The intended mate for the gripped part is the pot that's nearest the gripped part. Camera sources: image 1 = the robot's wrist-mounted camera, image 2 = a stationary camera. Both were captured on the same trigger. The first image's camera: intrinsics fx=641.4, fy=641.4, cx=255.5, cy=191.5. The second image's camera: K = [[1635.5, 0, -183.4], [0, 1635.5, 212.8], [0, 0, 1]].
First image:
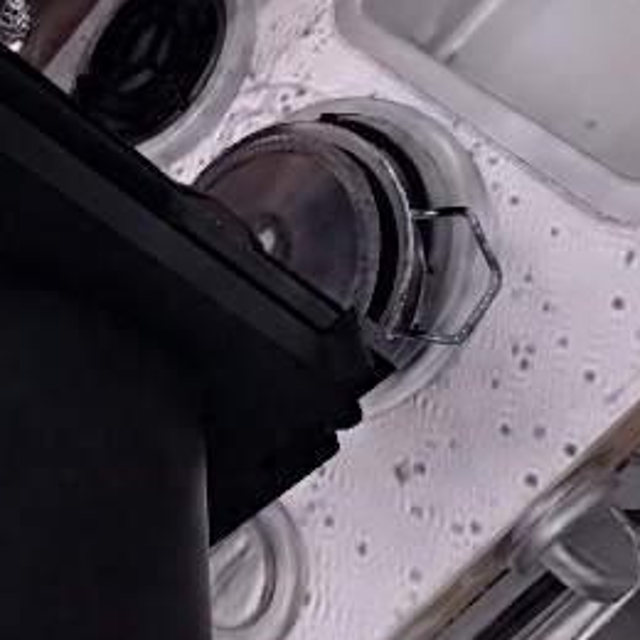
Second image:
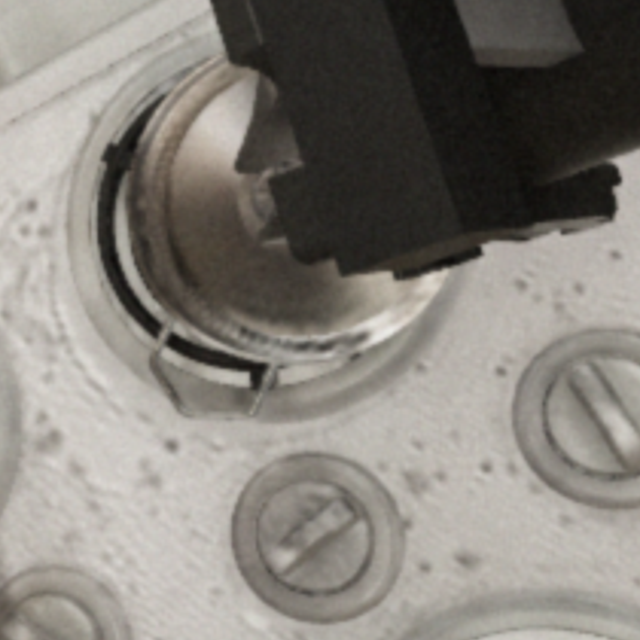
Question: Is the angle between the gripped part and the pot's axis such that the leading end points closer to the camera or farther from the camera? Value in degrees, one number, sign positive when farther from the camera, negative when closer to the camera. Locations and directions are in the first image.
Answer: -5
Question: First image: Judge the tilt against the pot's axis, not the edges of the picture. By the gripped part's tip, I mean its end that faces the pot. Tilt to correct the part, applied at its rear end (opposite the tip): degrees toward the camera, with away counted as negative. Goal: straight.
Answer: 5°
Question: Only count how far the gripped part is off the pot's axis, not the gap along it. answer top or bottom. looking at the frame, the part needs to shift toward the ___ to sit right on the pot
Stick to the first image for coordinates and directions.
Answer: top
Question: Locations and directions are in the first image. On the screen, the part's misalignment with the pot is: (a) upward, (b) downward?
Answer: (b) downward
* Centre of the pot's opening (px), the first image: (265, 257)
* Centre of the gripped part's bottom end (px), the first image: (250, 265)
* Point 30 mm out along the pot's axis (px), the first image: (210, 228)
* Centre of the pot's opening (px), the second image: (289, 195)
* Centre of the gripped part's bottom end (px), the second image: (299, 200)
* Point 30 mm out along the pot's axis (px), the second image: (268, 179)
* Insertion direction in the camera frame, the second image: [0.46, 0.15, 0.88]
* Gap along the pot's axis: 6.4 mm
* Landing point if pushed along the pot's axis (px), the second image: (303, 203)
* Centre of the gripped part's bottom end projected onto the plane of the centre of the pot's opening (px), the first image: (261, 271)
